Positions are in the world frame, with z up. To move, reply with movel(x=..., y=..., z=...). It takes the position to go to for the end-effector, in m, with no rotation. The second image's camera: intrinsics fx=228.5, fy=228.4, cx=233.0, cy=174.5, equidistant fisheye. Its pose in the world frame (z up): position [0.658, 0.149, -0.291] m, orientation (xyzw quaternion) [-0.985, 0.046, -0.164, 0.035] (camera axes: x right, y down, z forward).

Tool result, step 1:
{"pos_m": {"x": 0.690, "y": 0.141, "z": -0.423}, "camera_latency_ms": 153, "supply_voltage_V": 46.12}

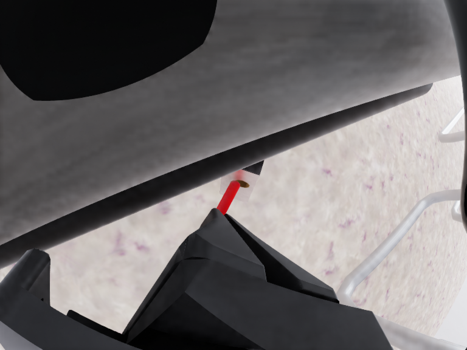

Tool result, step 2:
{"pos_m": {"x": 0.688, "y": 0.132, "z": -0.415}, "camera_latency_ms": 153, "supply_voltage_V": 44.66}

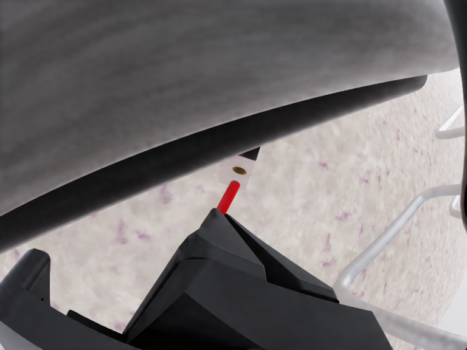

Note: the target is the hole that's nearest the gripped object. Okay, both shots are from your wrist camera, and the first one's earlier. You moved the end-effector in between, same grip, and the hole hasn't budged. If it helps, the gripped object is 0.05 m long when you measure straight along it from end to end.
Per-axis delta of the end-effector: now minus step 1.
{"x": -0.002, "y": -0.009, "z": 0.008}
